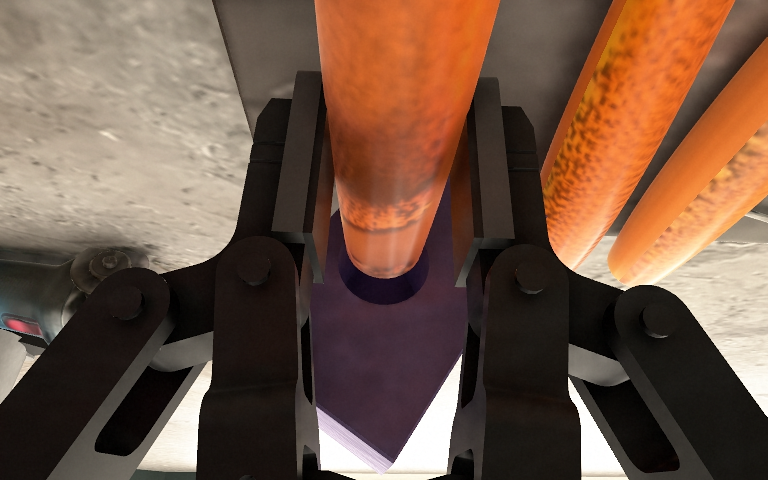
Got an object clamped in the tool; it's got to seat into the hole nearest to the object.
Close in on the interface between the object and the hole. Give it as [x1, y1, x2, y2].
[250, 0, 590, 340]
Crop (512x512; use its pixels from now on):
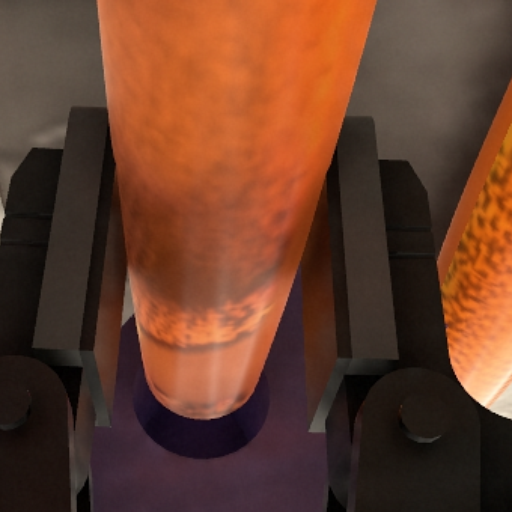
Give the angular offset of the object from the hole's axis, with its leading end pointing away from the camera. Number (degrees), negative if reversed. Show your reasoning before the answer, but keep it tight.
If it were straight, the object would be seen about 27° from end-on
It's seen about 26° from end-on
Its rear end leans 27 - 26 = 1° toward the camera, so its leading end points away from the camera
So: +1
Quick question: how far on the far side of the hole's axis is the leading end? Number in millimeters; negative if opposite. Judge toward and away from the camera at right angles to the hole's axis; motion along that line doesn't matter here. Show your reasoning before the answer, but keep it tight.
Leading end at (201, 369), hole at (201, 393)
Gap along the axis ≈ 2.4 mm
Pushed straight in, it lands at (201, 375)
Its miss has a component of 18.2 px away from the camera
Scale that way ≈ 4.5 px/mm
Offset = 18.2 / 4.5 = 4.0 mm
So: +4.0
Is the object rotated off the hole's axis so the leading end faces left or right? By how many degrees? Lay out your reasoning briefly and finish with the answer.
Leading end at (201, 369)
50 mm back along its center line: (215, 213)
If it were straight, that would be at (222, 212)
The difference has a component of 6.2 px left
At about 7.05 px/mm, that's 6.2 / 7.05 = 0.9 mm
Its rear end leans asin(0.9 / 50) = 1° that way, so its leading end points right
So: right, 1°
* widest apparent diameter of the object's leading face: 113 px
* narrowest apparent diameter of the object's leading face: 101 px
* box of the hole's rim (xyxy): [132, 333, 269, 459]
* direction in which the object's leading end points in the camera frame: [-0.04, 0.45, 0.89]
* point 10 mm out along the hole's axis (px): (204, 371)
